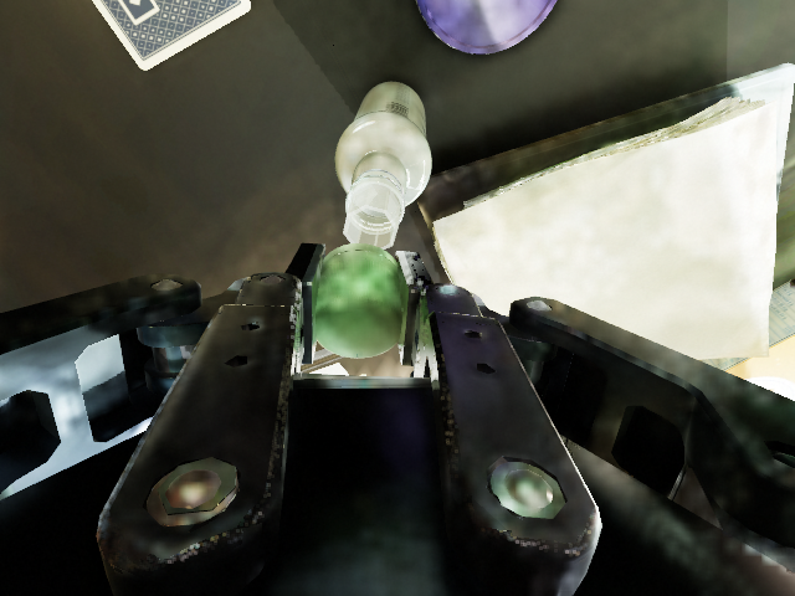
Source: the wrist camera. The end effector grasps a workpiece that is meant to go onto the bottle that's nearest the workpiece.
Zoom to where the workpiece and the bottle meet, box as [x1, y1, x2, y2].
[280, 130, 490, 340]
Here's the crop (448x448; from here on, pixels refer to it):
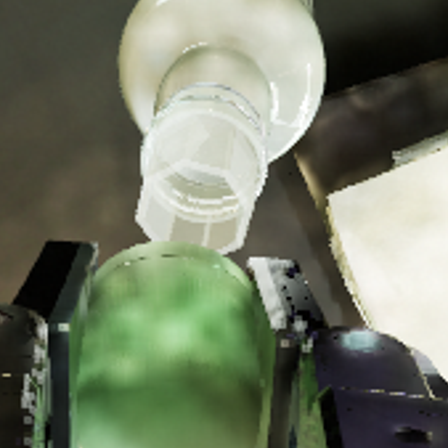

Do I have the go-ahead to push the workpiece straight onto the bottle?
Not yet. Tilt the workpiece's tail end 6 degrees left and 4 degrees toward the camera, pivoting on its leading end. Then push it straight on.

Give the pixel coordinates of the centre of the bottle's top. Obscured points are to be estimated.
(194, 213)

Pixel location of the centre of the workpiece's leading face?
(171, 310)

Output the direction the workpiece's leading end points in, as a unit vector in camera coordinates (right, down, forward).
[-0.04, -0.69, 0.72]

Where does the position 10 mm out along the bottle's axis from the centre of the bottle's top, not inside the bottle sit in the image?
(188, 243)

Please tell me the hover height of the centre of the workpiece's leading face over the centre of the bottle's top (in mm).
31.3 mm

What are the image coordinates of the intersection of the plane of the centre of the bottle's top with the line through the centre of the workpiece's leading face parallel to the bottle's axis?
(192, 205)
